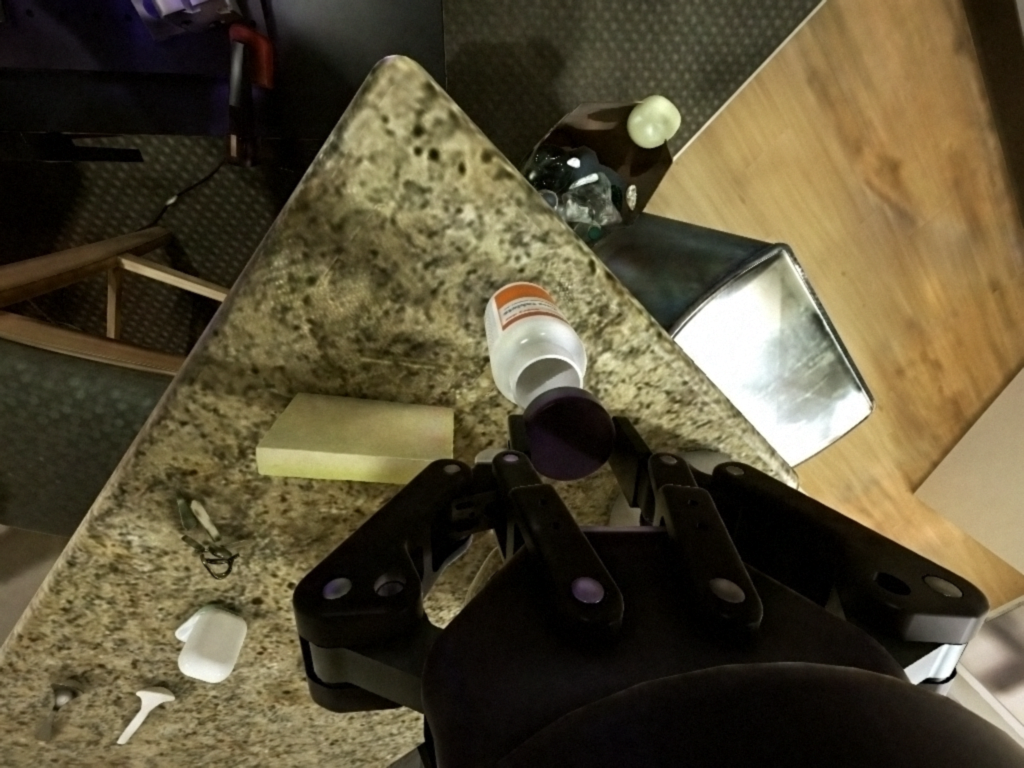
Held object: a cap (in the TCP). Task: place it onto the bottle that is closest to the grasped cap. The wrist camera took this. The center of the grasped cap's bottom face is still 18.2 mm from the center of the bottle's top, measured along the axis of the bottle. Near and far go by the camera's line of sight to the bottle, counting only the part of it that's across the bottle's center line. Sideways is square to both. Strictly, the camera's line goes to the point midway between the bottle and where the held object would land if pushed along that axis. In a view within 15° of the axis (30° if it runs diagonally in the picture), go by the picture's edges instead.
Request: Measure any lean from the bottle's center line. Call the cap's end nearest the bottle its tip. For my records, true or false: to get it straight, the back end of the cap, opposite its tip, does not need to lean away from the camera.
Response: False
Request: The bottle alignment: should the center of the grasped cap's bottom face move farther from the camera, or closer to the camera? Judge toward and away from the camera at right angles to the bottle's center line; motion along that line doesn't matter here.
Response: closer
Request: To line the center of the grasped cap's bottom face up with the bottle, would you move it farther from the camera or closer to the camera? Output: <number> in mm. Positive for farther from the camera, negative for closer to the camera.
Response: -11.4
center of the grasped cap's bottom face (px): (563, 427)
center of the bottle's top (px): (547, 387)
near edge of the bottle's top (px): (536, 357)
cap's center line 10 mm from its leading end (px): (567, 437)
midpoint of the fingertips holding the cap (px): (564, 434)
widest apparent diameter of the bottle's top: 72 px
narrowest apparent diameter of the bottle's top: 61 px
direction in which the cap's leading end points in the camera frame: [-0.05, -0.33, 0.94]
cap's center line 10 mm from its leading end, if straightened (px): (569, 441)
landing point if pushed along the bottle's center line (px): (555, 405)
